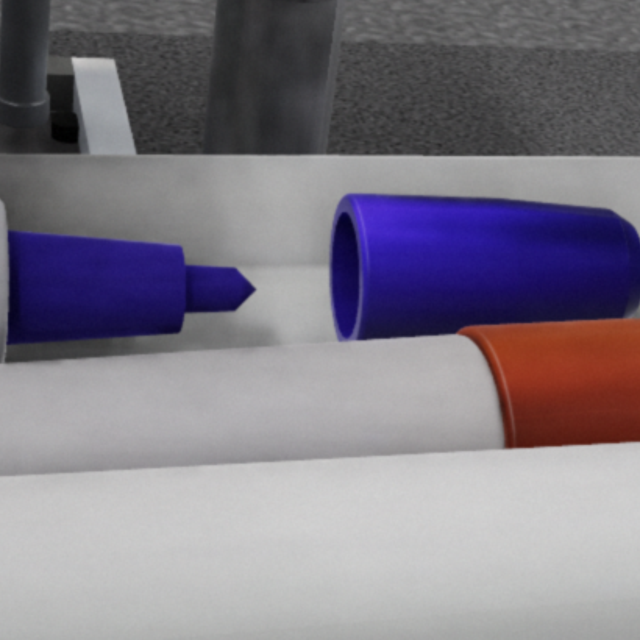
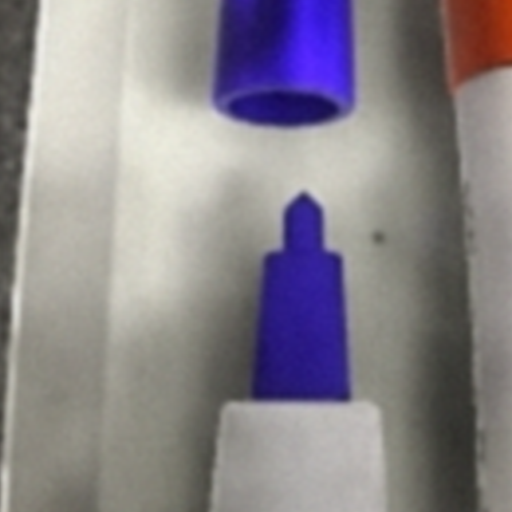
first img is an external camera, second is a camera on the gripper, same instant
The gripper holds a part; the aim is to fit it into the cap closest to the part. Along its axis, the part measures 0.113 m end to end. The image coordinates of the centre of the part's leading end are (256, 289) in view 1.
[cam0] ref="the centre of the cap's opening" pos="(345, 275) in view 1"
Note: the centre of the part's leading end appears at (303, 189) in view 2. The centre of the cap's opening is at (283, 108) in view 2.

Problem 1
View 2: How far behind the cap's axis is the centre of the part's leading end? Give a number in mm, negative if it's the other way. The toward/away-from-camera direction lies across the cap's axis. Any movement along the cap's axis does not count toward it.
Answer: 0.4

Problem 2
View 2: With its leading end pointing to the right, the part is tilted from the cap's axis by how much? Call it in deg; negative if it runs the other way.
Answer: -0.8

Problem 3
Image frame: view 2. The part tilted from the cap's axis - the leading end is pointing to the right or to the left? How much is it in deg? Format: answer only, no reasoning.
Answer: left, 0.8°

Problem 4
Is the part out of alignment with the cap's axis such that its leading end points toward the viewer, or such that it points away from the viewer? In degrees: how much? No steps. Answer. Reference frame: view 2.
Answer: away, 2.0°
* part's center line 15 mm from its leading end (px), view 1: (86, 288)
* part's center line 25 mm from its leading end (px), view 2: (300, 434)
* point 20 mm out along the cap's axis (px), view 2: (278, 298)
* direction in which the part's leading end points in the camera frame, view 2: [0.03, -0.95, 0.32]
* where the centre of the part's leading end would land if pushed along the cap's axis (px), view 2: (305, 110)
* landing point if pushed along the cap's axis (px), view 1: (350, 287)
